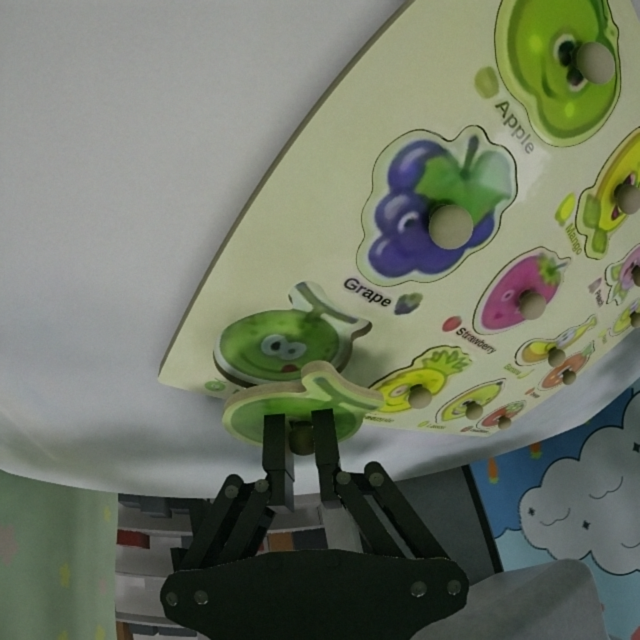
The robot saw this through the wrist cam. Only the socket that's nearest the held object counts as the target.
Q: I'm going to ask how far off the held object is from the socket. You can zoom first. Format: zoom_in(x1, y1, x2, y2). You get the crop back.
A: zoom_in(160, 190, 460, 490)
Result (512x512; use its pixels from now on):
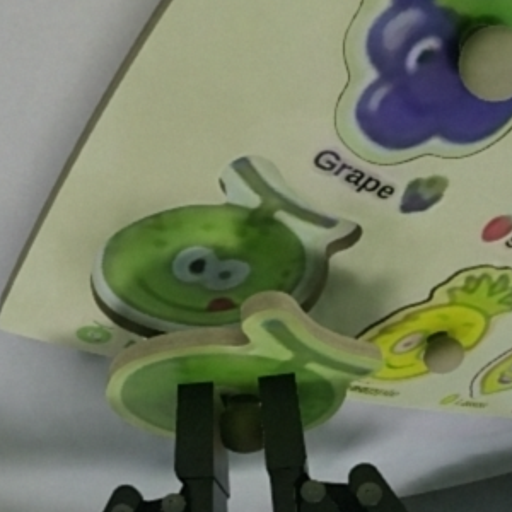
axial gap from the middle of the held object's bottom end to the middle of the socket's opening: 20 mm

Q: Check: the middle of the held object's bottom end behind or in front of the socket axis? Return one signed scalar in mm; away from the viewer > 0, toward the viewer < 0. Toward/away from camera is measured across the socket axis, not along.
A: +12

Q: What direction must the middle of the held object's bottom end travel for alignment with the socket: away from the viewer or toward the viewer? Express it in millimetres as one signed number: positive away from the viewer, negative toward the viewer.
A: -12
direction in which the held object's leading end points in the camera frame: [-0.08, -0.73, 0.68]

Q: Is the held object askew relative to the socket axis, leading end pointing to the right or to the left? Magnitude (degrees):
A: 5° right
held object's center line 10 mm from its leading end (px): (243, 419)
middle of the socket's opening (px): (225, 271)
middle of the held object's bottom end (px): (241, 377)
